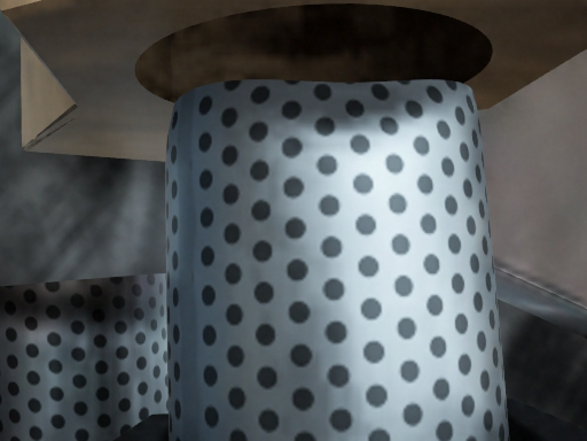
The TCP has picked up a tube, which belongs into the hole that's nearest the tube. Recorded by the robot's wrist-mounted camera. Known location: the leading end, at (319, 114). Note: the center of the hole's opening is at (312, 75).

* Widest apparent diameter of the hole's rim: 358 px
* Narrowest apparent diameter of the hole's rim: 112 px
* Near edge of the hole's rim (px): (308, 4)
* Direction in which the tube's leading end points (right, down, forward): [-0.05, -0.99, 0.11]
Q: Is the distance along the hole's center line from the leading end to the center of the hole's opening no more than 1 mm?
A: No
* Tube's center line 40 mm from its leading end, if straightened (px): (331, 362)
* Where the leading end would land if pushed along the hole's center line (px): (318, 87)
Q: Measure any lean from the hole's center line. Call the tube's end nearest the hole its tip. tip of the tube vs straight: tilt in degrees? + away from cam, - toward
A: +2°
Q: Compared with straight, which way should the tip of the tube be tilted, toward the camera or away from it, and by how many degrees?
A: Toward the camera, 2°
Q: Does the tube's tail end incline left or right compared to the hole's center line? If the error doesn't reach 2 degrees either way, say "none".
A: none
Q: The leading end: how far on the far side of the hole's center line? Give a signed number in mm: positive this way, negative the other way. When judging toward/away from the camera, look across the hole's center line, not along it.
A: 6.8
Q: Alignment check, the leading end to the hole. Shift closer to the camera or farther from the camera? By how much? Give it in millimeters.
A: Closer, 6.8 mm
